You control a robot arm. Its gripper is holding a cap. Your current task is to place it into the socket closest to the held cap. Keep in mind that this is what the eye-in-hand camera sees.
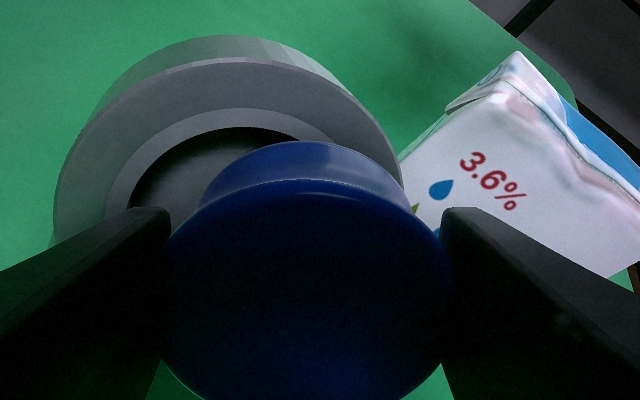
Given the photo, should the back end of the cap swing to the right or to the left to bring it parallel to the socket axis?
Right
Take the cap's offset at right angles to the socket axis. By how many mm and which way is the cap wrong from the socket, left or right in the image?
11 mm right
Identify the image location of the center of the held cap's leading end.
x=304, y=242
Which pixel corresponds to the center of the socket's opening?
x=242, y=233
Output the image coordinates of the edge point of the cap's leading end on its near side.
x=282, y=140
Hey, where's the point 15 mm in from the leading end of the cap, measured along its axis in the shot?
x=304, y=293
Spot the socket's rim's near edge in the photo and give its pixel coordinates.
x=213, y=130
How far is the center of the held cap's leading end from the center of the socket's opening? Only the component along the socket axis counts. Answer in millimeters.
7 mm
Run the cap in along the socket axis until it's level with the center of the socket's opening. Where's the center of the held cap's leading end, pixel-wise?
x=298, y=223
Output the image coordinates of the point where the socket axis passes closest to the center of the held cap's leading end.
x=245, y=252
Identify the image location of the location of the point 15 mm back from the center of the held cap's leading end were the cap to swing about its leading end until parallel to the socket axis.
x=321, y=290
